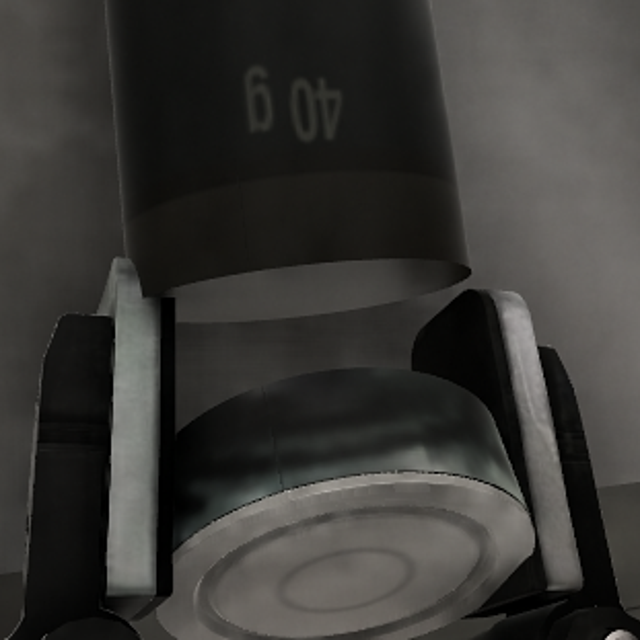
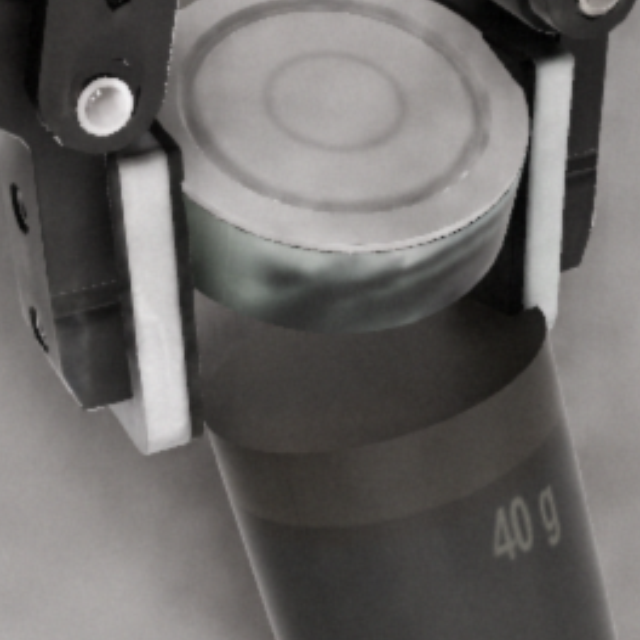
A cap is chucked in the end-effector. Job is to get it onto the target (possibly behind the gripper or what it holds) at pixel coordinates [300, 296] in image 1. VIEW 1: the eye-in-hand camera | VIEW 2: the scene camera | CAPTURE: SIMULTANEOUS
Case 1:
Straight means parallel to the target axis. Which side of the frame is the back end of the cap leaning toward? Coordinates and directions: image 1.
Right
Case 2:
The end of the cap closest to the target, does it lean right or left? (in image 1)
It leans left.
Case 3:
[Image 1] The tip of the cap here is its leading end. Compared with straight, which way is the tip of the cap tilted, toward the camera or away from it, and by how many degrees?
Away from the camera, 33°
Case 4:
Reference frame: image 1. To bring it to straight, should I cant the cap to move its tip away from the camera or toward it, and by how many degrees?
Tip toward the camera, 33°
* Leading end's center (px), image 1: [323, 476]
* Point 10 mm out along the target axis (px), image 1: [310, 379]
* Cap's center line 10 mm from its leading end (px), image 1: [341, 557]
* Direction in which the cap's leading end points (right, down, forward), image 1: [-0.14, -0.72, 0.68]
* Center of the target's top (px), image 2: [371, 360]
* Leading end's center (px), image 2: [323, 188]
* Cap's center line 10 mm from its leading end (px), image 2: [332, 120]
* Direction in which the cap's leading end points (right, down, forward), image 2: [-0.13, 0.62, 0.77]
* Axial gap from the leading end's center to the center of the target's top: 21.1 mm
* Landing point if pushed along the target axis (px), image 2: [371, 361]
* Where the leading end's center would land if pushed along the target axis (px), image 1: [303, 295]
